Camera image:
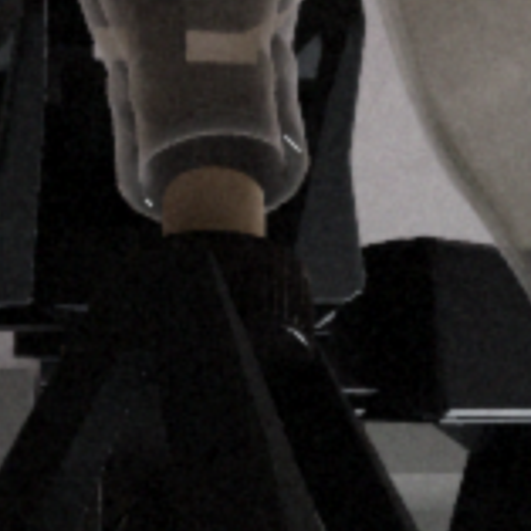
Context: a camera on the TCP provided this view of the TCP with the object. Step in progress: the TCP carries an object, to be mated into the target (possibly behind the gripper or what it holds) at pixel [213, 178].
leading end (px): (213,193)
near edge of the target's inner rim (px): (208,135)
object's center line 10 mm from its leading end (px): (212,249)
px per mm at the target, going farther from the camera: 3.5
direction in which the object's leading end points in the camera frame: [0.06, -0.83, 0.55]
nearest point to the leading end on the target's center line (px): (214,194)
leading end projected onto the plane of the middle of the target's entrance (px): (212,178)
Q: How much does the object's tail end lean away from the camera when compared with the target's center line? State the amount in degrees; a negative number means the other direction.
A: -2
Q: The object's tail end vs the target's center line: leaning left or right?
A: left
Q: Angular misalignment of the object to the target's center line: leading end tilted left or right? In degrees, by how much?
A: right, 6°
